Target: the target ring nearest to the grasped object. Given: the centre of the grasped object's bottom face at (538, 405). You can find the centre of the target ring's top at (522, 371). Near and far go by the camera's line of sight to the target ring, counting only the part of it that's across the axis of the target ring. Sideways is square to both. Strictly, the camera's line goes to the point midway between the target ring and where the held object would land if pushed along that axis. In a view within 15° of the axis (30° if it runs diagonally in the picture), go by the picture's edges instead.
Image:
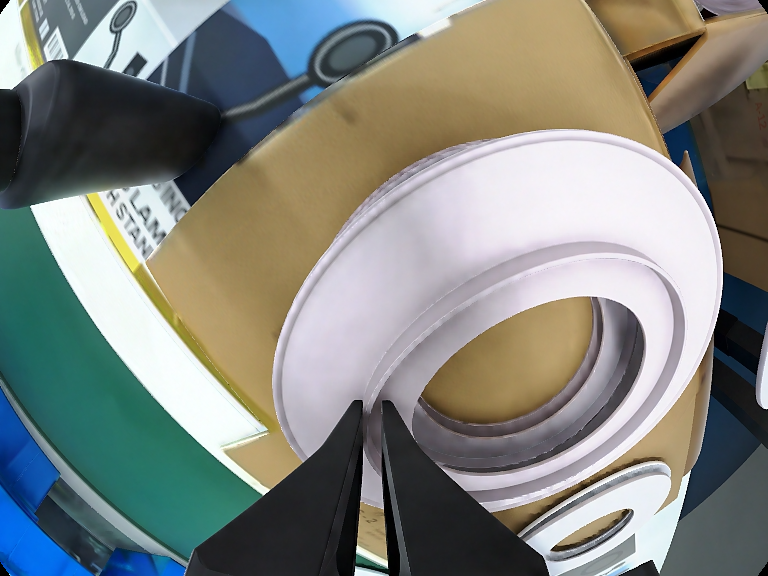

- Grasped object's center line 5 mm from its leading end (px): (543, 414)
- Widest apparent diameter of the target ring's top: 289 px
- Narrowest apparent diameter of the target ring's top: 227 px
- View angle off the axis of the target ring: 42°
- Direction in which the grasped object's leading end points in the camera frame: [-0.02, -0.48, 0.88]
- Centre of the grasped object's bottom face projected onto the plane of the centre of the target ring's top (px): (518, 372)
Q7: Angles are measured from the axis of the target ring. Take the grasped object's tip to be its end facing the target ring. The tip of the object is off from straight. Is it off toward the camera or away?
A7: toward
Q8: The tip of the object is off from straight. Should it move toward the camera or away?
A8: away
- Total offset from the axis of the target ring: 2.2 mm
